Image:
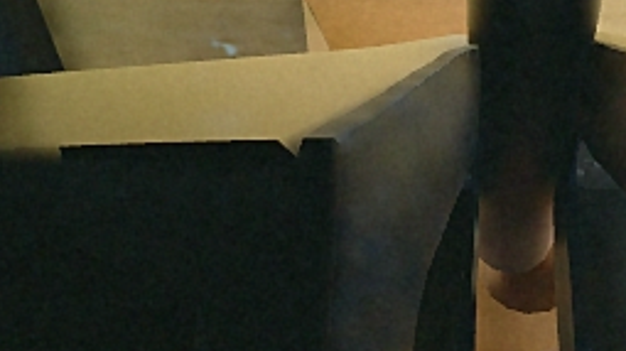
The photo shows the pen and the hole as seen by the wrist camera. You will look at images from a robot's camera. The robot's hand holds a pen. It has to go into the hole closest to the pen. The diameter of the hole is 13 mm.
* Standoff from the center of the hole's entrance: 5.4 mm
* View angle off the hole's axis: 37 degrees
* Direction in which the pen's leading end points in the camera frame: [-0.02, 0.43, 0.90]
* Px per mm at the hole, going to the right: 7.2
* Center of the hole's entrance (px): (527, 275)

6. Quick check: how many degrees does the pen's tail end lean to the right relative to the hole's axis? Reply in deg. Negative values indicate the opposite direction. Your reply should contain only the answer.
-1

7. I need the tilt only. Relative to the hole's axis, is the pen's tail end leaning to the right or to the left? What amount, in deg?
1 degree left
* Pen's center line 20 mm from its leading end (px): (518, 168)

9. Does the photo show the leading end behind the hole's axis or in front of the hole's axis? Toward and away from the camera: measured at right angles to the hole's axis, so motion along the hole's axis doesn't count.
Behind

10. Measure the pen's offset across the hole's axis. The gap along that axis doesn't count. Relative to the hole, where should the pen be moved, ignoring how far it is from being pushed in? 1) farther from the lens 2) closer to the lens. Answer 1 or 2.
2
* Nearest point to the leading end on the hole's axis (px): (532, 251)
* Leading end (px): (511, 238)

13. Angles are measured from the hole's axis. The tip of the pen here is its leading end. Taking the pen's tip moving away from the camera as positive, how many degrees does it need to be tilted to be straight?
-16°

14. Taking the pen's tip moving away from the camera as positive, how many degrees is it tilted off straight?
16°
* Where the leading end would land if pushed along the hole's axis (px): (507, 262)
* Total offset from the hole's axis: 3.4 mm
